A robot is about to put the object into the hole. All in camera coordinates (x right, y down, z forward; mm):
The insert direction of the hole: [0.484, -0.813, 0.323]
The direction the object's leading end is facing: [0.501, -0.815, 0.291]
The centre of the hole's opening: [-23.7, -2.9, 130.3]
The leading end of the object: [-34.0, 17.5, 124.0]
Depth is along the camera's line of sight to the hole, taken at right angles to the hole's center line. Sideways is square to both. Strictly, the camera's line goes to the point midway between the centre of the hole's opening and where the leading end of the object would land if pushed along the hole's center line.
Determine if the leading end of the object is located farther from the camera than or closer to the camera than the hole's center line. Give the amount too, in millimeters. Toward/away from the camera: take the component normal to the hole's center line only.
1.2 mm farther

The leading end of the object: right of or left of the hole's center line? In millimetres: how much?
1.7 mm right

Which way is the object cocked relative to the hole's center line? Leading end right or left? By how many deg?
0 degrees

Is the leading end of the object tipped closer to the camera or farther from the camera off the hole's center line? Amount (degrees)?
2 degrees closer
